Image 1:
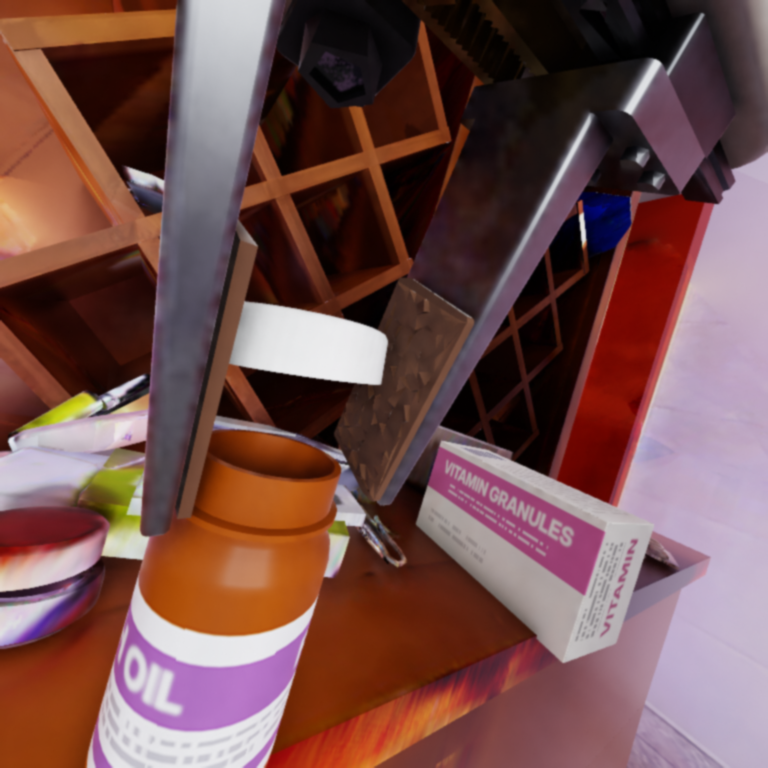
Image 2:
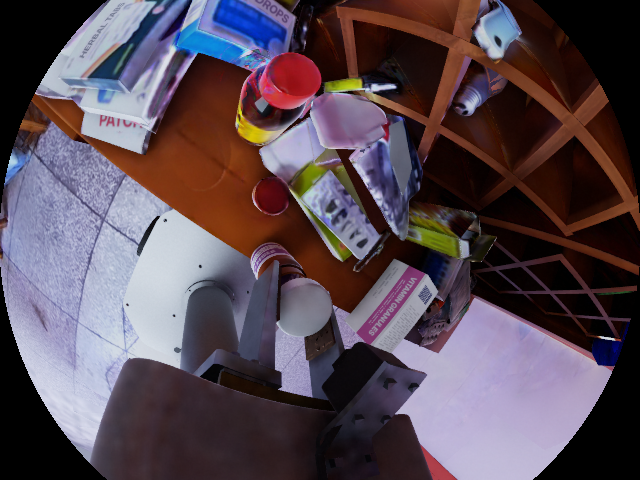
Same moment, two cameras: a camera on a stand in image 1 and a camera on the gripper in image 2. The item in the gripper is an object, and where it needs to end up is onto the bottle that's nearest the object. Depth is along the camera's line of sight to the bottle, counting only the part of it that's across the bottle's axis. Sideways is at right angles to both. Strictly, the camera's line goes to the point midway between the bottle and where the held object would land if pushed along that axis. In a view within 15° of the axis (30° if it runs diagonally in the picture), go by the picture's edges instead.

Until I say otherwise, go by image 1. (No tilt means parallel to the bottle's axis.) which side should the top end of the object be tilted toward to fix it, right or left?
right
